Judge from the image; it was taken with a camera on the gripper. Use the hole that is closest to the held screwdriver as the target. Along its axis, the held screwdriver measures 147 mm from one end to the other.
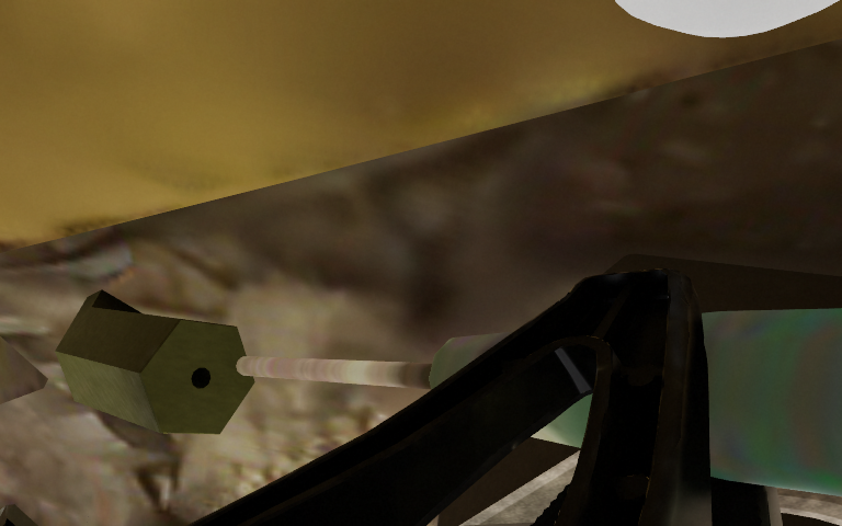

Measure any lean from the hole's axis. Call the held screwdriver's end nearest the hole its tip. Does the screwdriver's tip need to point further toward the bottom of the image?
No
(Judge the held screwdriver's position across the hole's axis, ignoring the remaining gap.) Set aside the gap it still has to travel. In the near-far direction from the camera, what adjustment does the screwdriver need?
Move it farther from the camera.
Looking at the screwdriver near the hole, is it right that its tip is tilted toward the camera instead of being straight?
No
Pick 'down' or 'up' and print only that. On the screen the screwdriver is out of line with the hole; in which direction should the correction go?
down
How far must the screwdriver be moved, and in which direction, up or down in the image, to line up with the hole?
4.4 mm down
